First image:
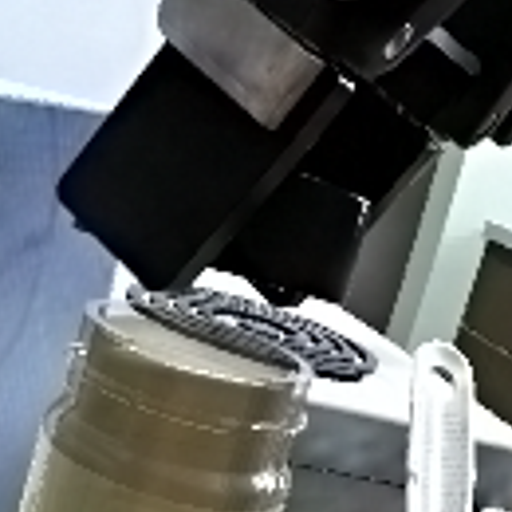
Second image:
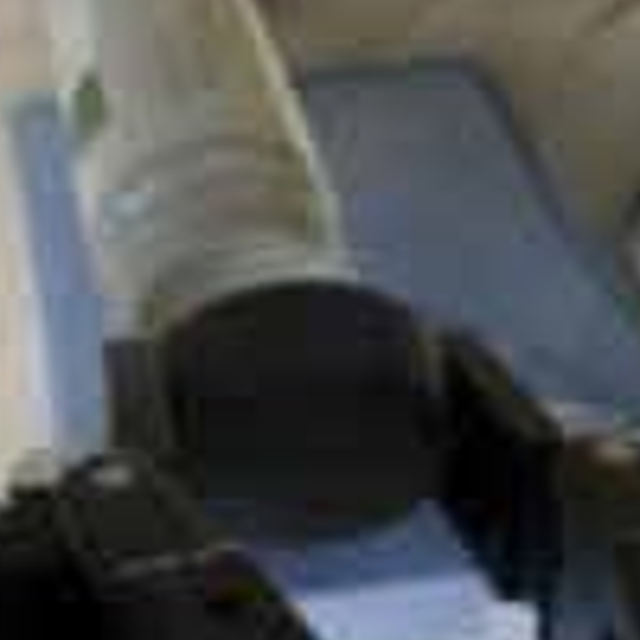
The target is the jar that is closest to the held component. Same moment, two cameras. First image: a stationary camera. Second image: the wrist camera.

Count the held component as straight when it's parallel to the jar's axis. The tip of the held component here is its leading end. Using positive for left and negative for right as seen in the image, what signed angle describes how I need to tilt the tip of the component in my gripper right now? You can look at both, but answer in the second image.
7°
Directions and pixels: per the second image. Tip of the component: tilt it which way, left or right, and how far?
7° to the left
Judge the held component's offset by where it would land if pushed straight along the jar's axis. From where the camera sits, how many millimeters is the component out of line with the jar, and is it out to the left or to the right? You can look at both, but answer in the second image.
4 mm, to the right
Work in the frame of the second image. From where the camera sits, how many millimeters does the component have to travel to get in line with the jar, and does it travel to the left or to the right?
4 mm, to the left
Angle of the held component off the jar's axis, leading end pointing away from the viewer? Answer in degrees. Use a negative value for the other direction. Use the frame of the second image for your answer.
-1
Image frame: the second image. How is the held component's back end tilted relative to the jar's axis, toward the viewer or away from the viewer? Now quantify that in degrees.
1 deg away
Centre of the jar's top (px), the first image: (200, 337)
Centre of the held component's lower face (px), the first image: (208, 265)
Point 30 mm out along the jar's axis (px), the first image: (252, 147)
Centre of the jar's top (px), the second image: (238, 324)
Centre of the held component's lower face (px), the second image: (288, 378)
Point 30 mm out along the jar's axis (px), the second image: (287, 489)
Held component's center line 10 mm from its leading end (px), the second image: (297, 436)
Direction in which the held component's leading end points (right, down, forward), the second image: [-0.02, -0.74, 0.68]
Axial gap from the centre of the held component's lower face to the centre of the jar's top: 12 mm
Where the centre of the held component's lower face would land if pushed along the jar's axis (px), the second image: (268, 320)
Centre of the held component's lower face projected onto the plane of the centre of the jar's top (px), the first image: (188, 339)
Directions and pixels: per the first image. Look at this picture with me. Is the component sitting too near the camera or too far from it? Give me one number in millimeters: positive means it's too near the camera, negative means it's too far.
+4 mm
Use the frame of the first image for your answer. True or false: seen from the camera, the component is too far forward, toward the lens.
True
